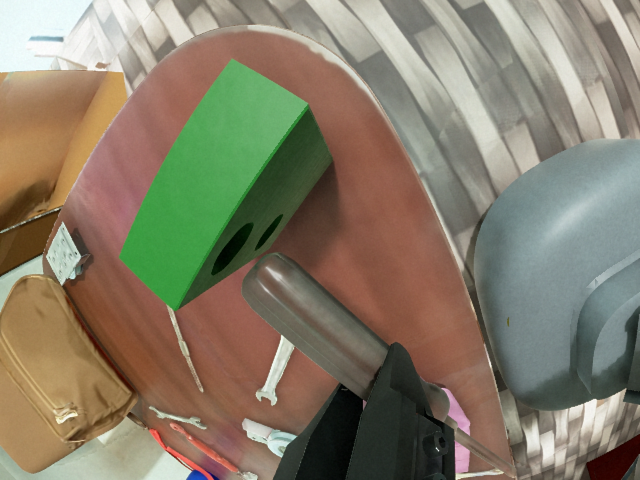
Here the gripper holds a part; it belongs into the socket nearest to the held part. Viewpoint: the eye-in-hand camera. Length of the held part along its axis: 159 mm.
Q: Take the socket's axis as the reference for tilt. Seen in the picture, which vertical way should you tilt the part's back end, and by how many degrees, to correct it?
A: Up, 6°
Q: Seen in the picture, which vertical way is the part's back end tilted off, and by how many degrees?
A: Down, 6°
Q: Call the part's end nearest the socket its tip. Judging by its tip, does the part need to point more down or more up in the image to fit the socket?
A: down
